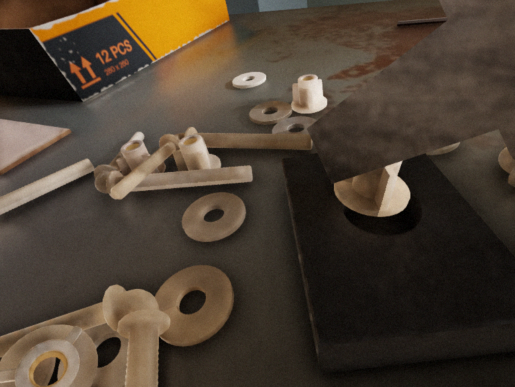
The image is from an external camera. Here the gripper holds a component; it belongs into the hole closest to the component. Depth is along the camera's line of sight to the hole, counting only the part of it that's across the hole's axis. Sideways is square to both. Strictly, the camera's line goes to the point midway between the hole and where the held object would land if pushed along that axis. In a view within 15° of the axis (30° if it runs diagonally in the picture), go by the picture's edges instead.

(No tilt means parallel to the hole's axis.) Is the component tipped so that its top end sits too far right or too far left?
right

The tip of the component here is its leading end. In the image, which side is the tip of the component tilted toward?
Left

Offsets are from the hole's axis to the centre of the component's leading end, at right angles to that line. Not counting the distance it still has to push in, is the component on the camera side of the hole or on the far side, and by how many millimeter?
On the far side, 2.3 mm.

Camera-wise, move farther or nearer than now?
Nearer

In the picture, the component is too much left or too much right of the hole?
Too much left

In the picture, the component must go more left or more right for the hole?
More right

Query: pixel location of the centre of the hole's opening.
[380, 207]

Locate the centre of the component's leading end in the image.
[369, 192]

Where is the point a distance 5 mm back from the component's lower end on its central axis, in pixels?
[373, 180]

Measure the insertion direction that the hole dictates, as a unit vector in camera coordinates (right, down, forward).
[0.17, 0.75, 0.64]

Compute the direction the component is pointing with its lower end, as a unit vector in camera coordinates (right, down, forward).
[0.02, 0.75, 0.66]

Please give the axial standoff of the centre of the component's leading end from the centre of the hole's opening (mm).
4.1

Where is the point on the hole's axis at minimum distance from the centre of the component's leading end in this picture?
[382, 198]

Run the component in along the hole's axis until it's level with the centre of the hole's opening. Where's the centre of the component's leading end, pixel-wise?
[369, 201]
